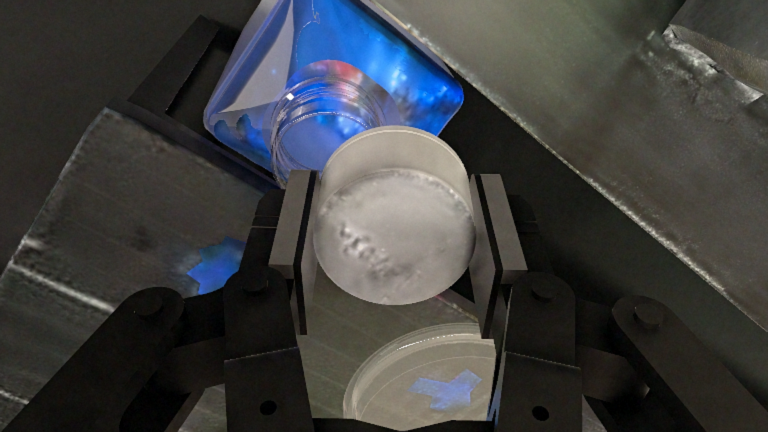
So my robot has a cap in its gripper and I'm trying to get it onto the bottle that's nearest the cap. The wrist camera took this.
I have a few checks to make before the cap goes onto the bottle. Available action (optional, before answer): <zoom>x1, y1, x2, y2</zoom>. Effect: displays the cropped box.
<zoom>210, 40, 550, 380</zoom>
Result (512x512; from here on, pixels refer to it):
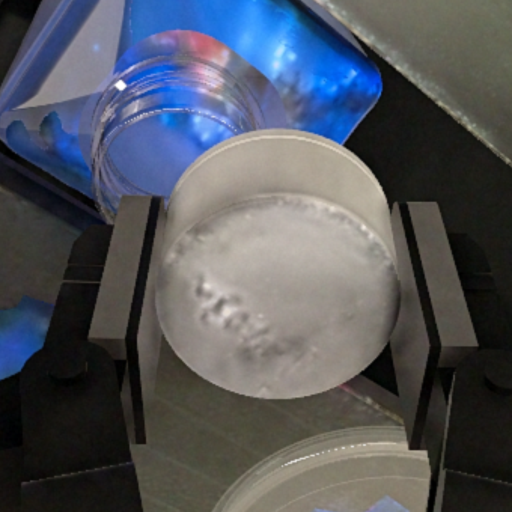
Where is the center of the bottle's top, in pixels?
[178, 187]
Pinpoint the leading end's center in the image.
[277, 233]
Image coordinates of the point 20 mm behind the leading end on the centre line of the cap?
[277, 294]
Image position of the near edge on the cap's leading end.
[266, 128]
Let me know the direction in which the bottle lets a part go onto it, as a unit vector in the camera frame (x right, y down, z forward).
[-0.10, -0.51, 0.86]
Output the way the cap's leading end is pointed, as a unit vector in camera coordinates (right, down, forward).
[0.01, -0.52, 0.86]
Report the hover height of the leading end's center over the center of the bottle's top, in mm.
17.7 mm
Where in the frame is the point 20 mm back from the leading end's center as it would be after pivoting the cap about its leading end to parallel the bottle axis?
[291, 293]
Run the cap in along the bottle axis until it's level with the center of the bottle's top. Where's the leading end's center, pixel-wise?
[267, 191]
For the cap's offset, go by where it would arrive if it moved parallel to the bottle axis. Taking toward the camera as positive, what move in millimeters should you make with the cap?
3.4 mm
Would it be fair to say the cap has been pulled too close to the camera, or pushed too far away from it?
pushed
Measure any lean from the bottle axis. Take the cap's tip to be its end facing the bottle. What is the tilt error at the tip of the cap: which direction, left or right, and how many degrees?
Right, 6°
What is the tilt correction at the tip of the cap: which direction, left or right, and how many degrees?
Left, 6°
